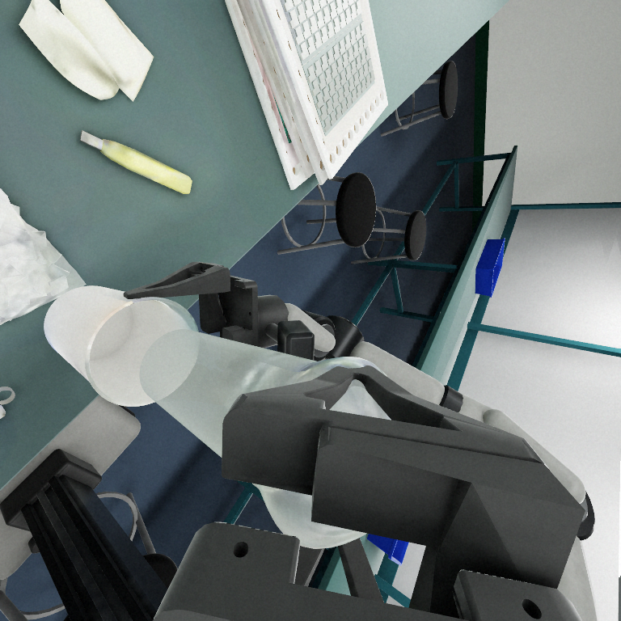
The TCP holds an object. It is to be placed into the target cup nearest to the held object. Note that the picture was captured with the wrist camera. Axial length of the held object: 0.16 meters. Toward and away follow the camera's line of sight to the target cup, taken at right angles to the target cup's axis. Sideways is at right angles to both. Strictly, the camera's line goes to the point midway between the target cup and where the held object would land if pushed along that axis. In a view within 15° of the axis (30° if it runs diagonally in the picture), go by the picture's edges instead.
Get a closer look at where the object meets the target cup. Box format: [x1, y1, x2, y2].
[30, 240, 260, 470]
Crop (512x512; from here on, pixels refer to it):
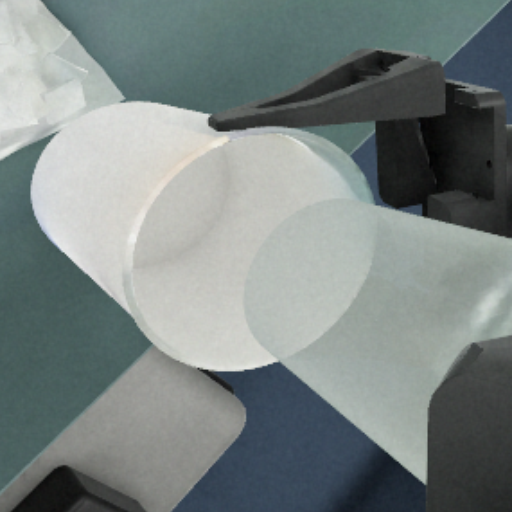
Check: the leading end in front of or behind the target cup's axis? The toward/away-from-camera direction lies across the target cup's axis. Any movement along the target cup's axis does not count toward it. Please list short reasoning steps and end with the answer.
Leading end at (327, 279), target cup at (269, 249)
Gap along the axis ≈ 43.4 mm
Pushed straight in, it lands at (261, 245)
Its miss has a component of 9.0 px toward the viewer
Scale that way ≈ 2.6 px/mm
Offset = 9.0 / 2.6 = 3.5 mm
So: In front
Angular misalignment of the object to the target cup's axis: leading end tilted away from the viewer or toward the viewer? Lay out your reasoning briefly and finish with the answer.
Leading end at (327, 279)
50 mm back along its center line: (431, 330)
If it were straight, that would be at (426, 329)
The difference has a component of 4.2 px away from the viewer
At about 2.63 px/mm, that's 4.2 / 2.63 = 1.6 mm
Its back end leans asin(1.6 / 50) = 2° that way, so its leading end points toward the viewer
So: Toward
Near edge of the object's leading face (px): (260, 245)
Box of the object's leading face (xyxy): [242, 198, 397, 360]
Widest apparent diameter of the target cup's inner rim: 259 px
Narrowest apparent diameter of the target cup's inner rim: 210 px
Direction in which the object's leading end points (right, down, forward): [-0.81, -0.18, 0.56]
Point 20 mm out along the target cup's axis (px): (298, 263)
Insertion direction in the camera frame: [-0.79, -0.17, 0.58]
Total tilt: 2°
